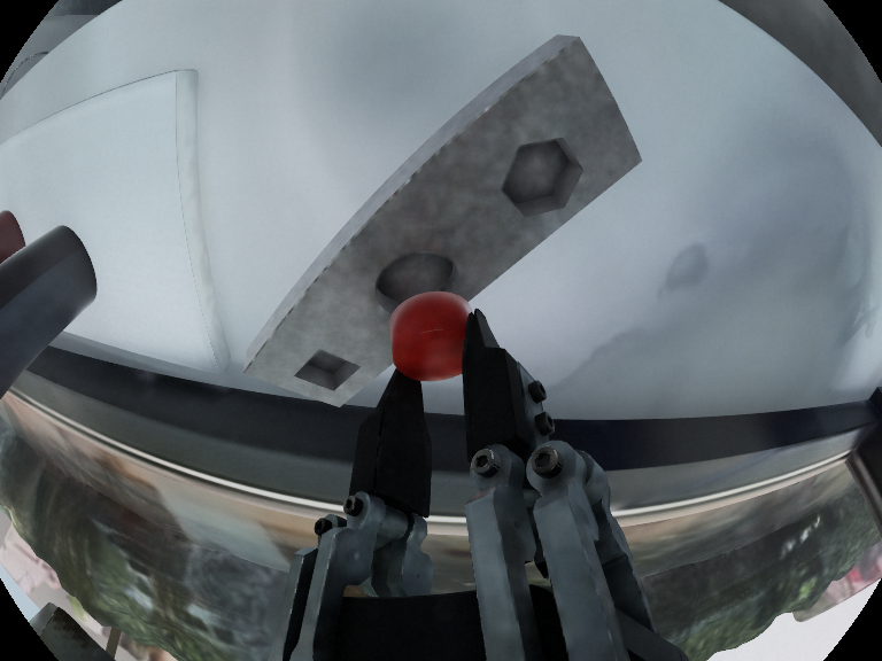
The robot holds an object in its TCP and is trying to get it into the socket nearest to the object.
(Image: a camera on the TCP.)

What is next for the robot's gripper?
Tilt the object's back end 5 deg to the right and 3 deg nearer to the camera, pivoting on its leading end. Shift the object 1 mm to the left and 6 mm nearer to the camera. Then push it straight in.
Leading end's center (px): [431, 321]
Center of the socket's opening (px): [418, 287]
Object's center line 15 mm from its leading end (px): [437, 354]
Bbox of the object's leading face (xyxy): [389, 291, 472, 346]
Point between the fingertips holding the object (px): [441, 332]
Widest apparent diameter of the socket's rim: 87 px
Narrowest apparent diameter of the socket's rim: 65 px
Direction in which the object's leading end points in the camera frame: [-0.16, -0.77, 0.62]

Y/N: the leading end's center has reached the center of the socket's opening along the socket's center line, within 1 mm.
No
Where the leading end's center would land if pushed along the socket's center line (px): [424, 297]
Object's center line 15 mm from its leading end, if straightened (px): [440, 352]
